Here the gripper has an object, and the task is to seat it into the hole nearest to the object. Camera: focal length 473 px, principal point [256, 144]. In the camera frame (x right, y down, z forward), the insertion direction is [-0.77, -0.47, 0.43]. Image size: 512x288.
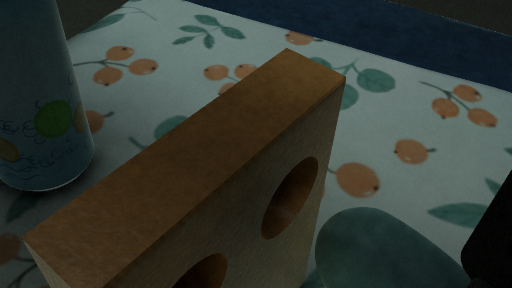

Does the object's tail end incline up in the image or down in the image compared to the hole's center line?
Down
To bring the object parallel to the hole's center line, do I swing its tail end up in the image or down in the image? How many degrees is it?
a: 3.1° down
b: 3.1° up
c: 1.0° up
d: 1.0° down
b
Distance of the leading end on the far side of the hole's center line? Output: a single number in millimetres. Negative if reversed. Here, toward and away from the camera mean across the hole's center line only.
1.2
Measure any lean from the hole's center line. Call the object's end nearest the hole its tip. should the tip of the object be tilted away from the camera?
no
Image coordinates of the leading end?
[324, 227]
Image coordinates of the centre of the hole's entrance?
[290, 198]
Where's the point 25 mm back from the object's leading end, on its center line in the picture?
[388, 275]
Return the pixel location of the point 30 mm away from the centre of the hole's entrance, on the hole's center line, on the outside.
[367, 248]
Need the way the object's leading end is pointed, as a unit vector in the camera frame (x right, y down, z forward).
[-0.70, -0.49, 0.53]
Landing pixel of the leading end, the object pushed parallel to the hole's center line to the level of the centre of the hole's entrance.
[289, 203]
